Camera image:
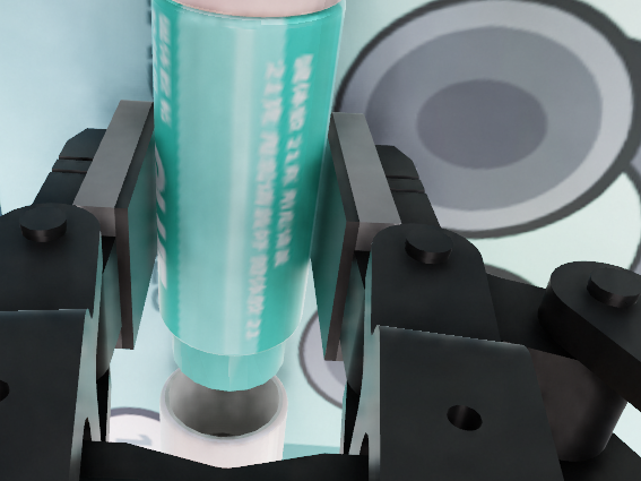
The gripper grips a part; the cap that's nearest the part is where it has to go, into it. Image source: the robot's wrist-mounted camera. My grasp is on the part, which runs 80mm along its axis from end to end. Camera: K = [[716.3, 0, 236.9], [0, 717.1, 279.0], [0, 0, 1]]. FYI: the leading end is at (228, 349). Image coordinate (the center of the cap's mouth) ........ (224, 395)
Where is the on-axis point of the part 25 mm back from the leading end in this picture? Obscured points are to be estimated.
(234, 240)

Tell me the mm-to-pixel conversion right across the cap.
5.0

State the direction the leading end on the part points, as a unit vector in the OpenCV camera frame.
[-0.05, 0.78, 0.62]

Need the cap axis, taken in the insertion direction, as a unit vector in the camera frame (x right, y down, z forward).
[-0.04, 0.82, 0.57]

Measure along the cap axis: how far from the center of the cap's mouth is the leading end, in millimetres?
14 mm

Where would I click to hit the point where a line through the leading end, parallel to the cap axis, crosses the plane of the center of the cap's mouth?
(226, 404)

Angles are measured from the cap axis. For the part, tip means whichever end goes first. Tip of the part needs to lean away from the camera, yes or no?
No

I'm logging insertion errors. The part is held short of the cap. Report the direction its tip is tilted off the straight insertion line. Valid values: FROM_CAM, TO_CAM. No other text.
FROM_CAM

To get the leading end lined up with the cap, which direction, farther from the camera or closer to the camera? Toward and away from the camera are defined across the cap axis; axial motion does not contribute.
Farther

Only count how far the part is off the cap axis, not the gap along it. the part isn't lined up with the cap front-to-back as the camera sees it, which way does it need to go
back, away from the camera
